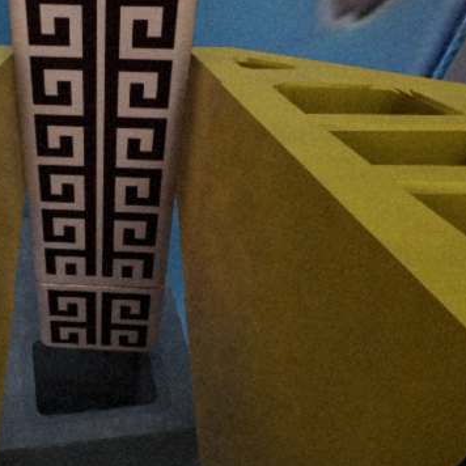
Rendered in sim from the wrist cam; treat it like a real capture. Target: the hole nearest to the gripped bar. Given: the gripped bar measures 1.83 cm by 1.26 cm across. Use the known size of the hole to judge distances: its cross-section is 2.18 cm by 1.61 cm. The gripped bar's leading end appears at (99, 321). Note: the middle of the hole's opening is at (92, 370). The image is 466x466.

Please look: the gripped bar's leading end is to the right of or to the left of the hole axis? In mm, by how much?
0.8 mm right
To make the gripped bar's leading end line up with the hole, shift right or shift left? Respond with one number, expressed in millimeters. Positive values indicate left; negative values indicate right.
0.8
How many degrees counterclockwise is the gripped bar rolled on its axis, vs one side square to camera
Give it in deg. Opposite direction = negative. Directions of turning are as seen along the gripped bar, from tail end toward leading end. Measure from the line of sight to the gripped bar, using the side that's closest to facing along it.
-3
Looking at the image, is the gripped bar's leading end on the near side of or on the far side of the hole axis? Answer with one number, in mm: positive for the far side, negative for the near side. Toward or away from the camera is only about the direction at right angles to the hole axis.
-2.3
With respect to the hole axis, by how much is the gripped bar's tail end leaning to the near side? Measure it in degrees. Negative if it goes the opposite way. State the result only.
-1
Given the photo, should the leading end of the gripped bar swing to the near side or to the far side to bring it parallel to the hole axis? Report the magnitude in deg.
1° to the far side
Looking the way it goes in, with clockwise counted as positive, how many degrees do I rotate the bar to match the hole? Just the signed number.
-11
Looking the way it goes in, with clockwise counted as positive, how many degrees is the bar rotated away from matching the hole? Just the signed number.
+11
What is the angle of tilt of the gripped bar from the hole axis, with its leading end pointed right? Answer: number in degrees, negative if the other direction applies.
1
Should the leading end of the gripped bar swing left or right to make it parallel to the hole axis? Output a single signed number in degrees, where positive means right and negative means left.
-1
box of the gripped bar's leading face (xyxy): [40, 289, 154, 357]
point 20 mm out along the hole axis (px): (94, 304)
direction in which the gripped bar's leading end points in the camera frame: [0.01, 0.73, 0.68]
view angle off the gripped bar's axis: 37°
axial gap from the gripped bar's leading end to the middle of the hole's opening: 18.4 mm
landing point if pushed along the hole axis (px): (97, 381)
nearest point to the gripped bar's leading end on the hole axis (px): (94, 310)
